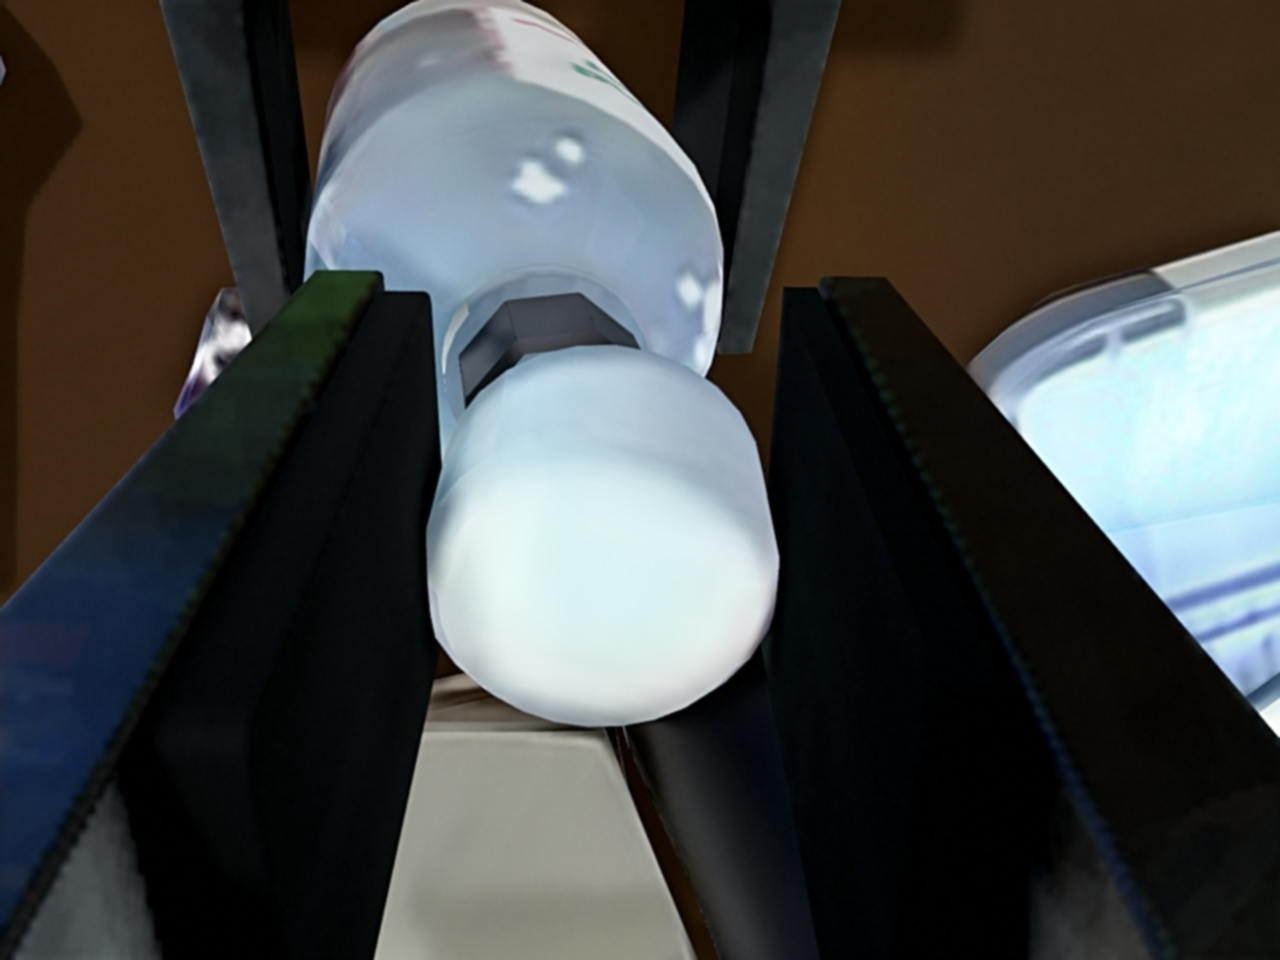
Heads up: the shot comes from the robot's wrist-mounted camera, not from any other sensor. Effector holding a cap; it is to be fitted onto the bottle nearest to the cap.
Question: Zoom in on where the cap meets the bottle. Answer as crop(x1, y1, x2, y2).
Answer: crop(280, 80, 860, 660)
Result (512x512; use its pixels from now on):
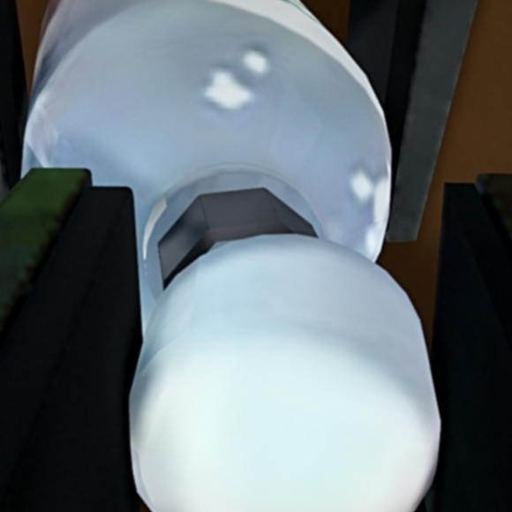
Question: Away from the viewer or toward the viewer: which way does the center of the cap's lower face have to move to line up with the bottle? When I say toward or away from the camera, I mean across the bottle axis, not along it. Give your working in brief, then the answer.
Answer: Leading end at (284, 363), bottle at (250, 303)
Gap along the axis ≈ 20.3 mm
Pushed straight on, it lands at (247, 258)
Its miss has a component of 43.8 px toward the viewer
Scale that way ≈ 9.45 px/mm
Offset = 43.8 / 9.45 = 4.6 mm
Final answer: Away
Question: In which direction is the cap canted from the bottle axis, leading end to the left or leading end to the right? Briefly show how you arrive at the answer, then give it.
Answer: Leading end at (284, 363)
10 mm back along its center line: (282, 438)
If it were straight, that would be at (309, 433)
The difference has a component of 26.8 px to the left
At about 14.41 px/mm, that's 26.8 / 14.41 = 1.9 mm
Its tail end leans asin(1.9 / 10) = 11° that way, so its leading end points to the right
Final answer: Right
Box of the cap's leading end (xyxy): [143, 234, 425, 475]
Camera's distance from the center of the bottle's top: 10.2 cm
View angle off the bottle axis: 27°
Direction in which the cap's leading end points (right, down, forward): [-0.01, -0.51, 0.86]
